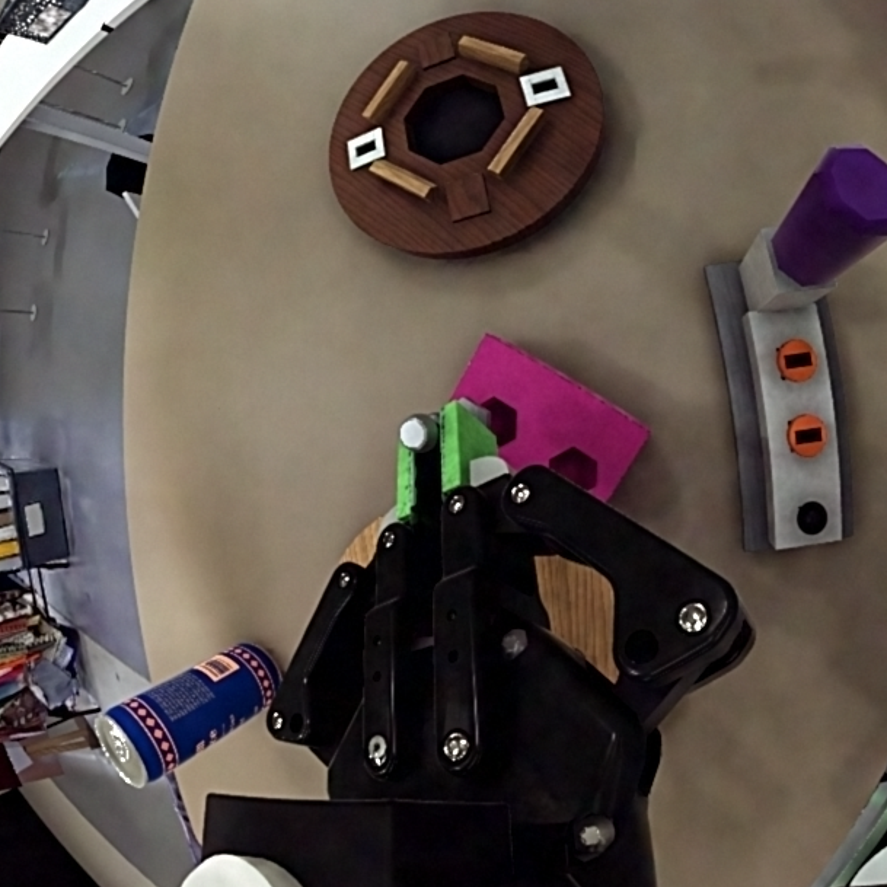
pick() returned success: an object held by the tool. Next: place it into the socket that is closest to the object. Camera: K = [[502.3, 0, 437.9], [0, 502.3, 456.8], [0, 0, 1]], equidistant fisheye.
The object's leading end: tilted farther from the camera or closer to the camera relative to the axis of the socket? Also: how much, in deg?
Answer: 4 deg closer

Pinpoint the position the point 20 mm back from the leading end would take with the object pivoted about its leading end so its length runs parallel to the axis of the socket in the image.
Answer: (446, 429)

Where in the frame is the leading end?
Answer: (468, 426)

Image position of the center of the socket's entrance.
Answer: (493, 423)

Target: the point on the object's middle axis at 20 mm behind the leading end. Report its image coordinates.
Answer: (443, 429)

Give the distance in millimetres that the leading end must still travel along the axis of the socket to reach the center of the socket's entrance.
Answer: 29.7 mm

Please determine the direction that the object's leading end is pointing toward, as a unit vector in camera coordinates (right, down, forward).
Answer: [0.46, -0.11, 0.88]

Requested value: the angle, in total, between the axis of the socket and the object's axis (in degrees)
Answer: 4
